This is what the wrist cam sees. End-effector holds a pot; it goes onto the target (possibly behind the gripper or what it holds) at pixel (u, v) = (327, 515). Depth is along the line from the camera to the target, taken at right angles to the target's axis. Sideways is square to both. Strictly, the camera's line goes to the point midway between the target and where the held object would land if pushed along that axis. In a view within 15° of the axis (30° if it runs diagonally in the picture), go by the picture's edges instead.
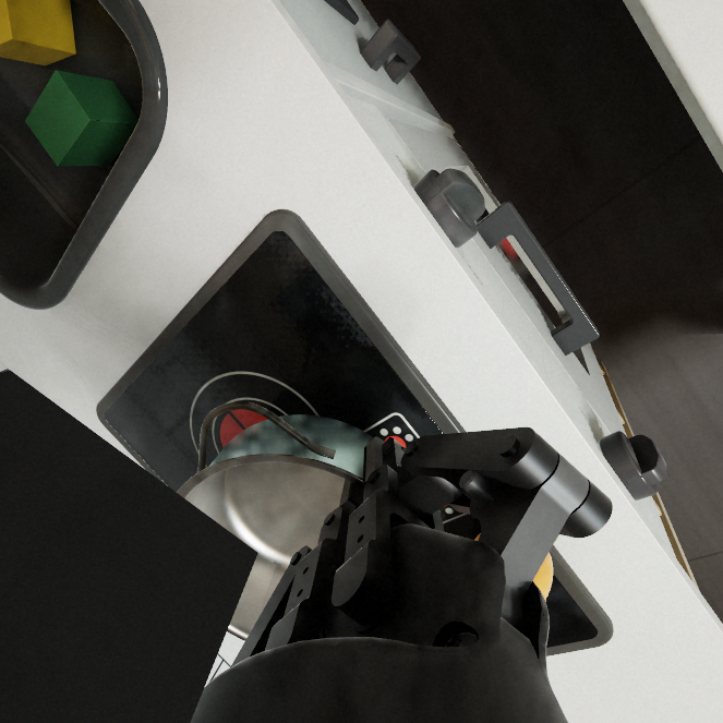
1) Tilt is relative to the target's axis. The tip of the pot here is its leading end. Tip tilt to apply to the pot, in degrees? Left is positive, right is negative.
-9°
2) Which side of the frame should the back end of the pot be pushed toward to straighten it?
Left
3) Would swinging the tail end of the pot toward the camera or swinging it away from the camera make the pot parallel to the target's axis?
away
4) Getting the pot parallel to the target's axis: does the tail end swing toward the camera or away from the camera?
away
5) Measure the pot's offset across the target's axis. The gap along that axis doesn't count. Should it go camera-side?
No.
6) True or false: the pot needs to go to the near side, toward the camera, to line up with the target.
False
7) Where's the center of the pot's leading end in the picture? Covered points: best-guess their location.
(314, 498)
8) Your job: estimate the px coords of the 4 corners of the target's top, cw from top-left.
(278, 222), (603, 637), (355, 685), (100, 415)
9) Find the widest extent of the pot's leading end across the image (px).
186
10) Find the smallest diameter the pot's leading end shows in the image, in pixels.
144
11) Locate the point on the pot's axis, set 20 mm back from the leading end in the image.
(306, 523)
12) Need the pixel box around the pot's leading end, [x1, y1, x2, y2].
[226, 416, 408, 565]
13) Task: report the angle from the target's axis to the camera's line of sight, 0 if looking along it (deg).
45
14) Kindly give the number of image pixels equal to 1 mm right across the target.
1.7
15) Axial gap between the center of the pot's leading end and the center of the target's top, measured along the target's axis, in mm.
14.1 mm
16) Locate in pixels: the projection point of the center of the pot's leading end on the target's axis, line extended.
(318, 531)
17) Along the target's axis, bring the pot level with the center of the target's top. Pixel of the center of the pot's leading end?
(323, 483)
